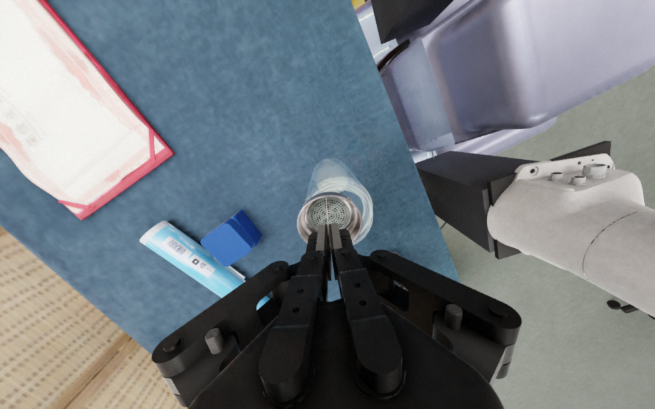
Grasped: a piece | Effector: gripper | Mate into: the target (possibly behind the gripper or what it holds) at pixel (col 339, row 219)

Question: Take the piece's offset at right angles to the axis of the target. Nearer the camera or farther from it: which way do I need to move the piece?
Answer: Farther from it.

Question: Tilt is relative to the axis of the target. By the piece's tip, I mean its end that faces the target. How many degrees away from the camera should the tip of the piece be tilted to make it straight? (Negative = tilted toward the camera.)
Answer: 8.4°

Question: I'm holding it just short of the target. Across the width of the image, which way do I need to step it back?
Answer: To the right.

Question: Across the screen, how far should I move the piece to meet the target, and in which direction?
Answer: 9 mm to the right

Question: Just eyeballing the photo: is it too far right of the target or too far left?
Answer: It's too far left.
